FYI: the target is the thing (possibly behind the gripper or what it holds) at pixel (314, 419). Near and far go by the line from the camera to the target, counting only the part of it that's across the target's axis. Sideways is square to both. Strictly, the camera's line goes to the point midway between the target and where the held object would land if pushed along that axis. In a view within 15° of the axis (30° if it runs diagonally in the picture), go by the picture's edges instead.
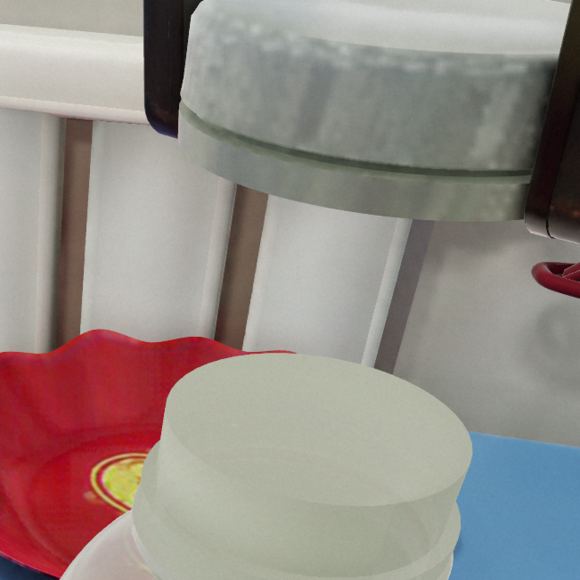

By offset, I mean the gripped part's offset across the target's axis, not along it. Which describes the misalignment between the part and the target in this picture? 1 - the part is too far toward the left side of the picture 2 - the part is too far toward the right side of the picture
2
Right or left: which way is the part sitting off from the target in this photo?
right
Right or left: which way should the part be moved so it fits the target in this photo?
left
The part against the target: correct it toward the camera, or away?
away
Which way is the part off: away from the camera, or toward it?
toward
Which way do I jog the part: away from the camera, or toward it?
away
